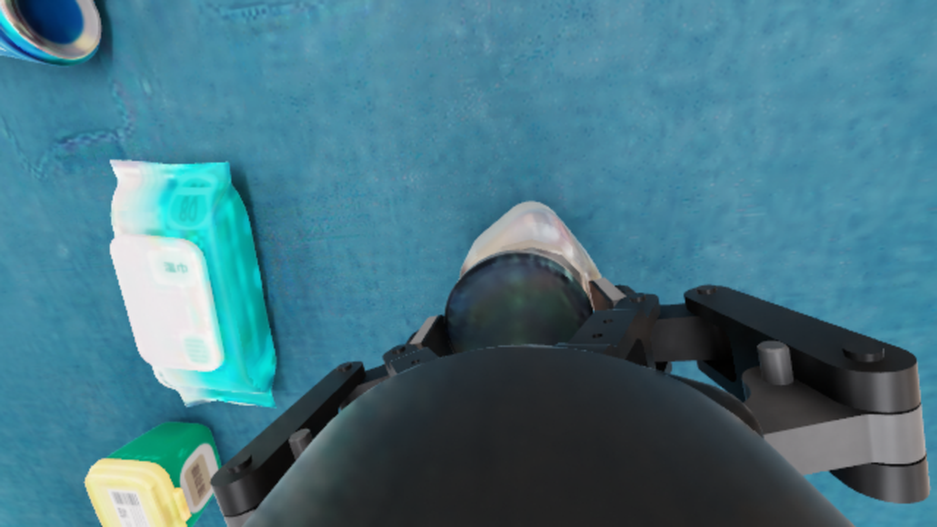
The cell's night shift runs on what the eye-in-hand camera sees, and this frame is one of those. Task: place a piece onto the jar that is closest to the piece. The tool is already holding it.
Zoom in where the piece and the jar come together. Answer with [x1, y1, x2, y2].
[410, 190, 650, 430]
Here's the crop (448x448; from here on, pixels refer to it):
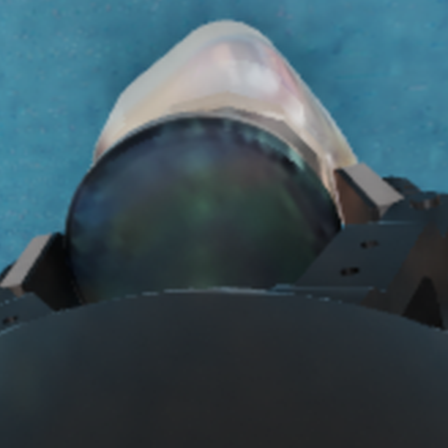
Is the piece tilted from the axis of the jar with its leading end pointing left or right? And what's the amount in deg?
left, 1 degree
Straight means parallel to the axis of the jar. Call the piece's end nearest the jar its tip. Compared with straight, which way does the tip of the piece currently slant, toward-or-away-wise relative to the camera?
Away from the camera
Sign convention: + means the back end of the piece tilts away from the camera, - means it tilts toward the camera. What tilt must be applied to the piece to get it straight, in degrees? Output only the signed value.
+6
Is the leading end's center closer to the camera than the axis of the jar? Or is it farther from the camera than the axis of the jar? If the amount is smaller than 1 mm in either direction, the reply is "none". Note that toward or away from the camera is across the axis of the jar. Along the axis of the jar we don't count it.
none
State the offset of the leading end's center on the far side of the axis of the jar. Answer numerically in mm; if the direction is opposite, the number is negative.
0.2
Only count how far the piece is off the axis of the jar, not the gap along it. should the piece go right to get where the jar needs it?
yes
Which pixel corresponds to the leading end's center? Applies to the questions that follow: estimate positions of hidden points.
(202, 241)
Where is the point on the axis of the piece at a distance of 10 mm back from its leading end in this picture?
(202, 255)
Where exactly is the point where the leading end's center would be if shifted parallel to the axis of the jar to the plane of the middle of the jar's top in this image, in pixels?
(201, 209)
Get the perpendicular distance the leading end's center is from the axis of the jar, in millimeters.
6.6 mm
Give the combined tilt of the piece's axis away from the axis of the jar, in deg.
6 degrees
